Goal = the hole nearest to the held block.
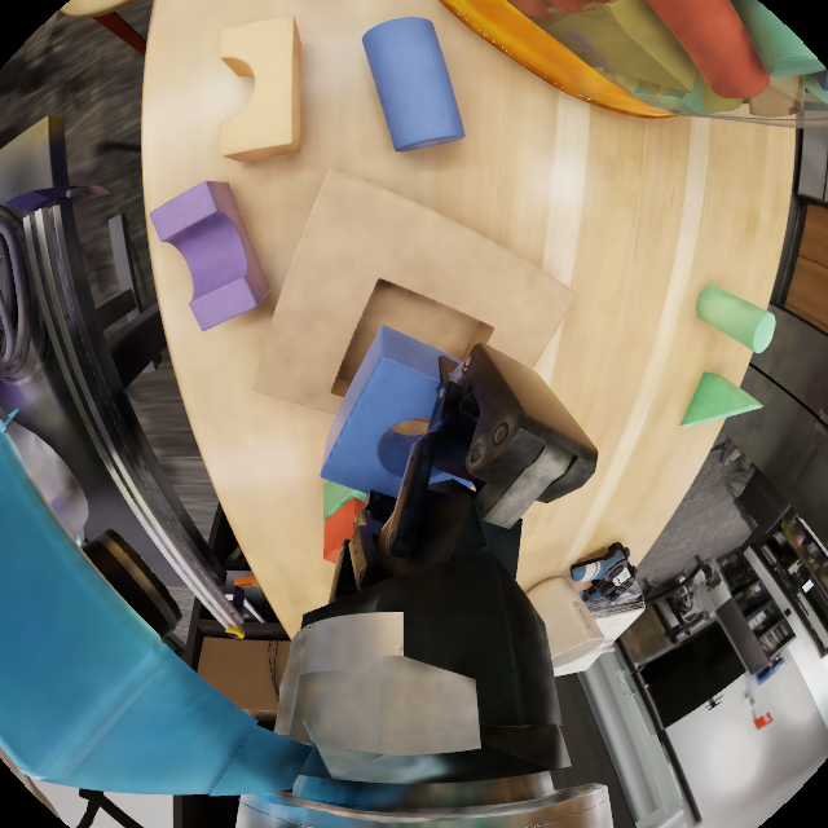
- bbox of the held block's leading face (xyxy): [326, 322, 505, 473]
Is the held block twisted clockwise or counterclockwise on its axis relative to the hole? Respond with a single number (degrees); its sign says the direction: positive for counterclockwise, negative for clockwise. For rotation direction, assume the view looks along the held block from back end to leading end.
-2
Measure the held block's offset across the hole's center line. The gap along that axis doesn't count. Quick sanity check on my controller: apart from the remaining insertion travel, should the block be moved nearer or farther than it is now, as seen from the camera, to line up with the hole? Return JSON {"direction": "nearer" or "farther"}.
{"direction": "nearer"}
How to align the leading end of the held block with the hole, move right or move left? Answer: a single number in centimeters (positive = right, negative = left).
0.82
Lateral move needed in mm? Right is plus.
8.2 mm
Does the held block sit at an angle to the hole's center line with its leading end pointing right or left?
right
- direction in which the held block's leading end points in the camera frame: [-0.07, -0.56, 0.82]
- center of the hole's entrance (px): (412, 360)
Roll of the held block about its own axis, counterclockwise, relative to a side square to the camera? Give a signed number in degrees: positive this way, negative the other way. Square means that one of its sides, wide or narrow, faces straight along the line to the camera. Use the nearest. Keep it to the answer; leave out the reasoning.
-34
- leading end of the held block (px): (413, 408)
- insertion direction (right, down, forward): [-0.17, -0.54, 0.82]
